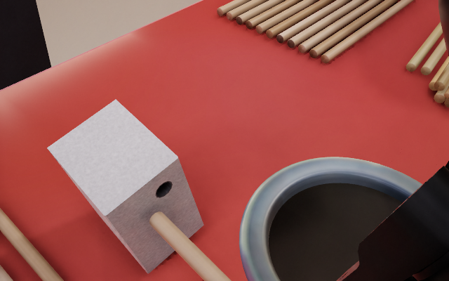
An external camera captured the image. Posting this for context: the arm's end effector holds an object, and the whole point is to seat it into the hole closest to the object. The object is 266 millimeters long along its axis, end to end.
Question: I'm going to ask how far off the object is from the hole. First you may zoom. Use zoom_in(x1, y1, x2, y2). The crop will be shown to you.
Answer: zoom_in(110, 150, 220, 260)
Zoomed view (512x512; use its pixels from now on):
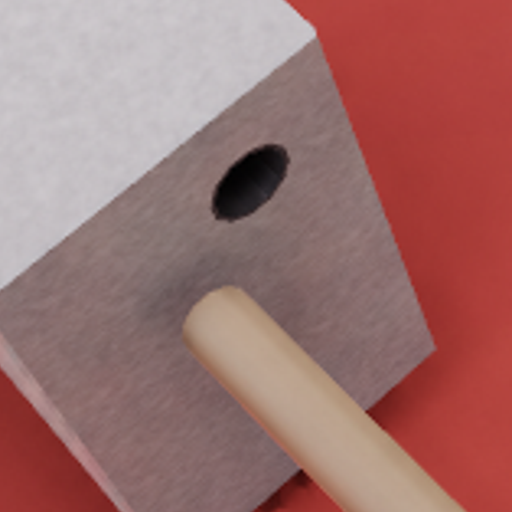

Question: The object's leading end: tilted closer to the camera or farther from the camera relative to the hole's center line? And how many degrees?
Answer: 2° farther

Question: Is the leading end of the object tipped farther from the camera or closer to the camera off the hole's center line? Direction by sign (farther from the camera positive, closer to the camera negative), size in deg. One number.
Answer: +2

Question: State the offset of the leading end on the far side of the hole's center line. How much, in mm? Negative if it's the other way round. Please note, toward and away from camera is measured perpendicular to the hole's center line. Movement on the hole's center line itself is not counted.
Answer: +4.4

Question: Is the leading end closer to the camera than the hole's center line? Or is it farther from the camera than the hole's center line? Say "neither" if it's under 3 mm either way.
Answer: farther
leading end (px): (210, 315)
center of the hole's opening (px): (250, 183)
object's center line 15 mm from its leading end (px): (318, 424)
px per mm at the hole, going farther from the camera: 6.2
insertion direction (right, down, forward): [-0.67, -0.55, 0.51]
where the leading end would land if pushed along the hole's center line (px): (182, 285)
